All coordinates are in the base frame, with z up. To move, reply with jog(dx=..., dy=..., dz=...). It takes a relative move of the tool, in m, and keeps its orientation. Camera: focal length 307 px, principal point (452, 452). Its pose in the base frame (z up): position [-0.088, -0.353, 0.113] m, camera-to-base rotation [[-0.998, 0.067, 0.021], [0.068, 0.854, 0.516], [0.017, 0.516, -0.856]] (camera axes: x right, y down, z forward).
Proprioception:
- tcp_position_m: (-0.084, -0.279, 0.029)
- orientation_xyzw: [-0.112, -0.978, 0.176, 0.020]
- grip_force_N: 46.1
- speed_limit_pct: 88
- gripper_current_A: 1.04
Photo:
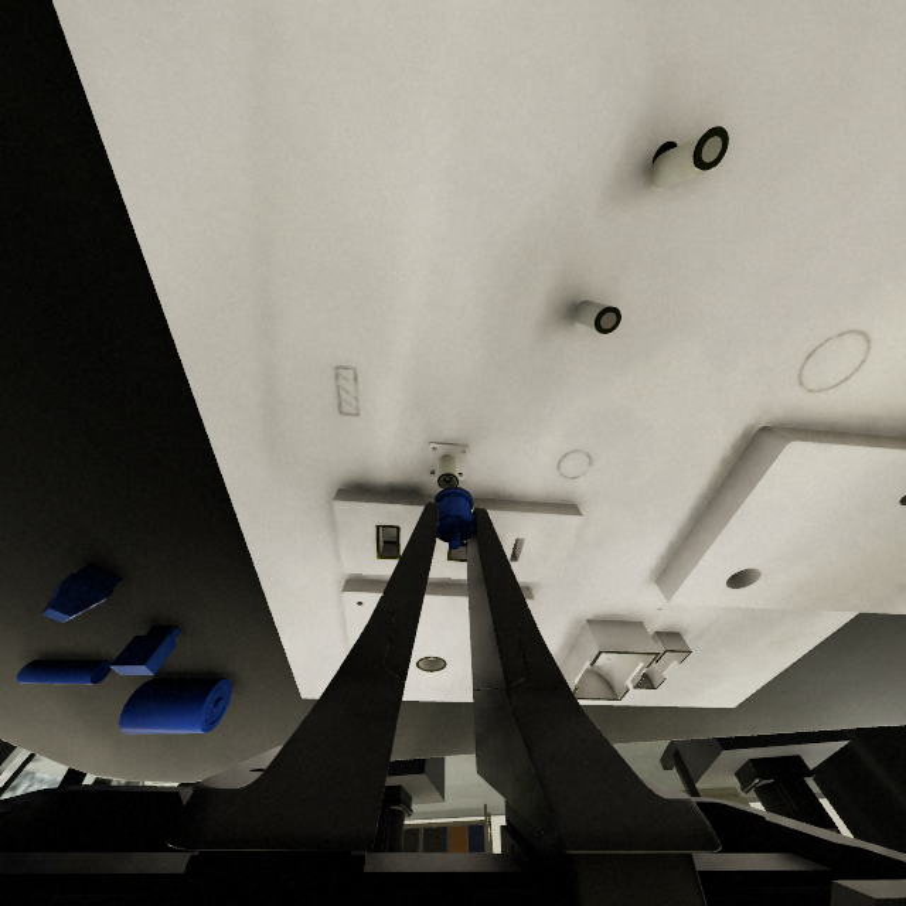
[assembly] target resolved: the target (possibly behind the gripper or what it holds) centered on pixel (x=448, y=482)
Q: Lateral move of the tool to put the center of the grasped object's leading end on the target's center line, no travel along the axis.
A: jog(dx=0.002, dy=-0.003, dz=0.000)
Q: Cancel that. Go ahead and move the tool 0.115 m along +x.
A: jog(dx=0.115, dy=0.000, dz=0.000)
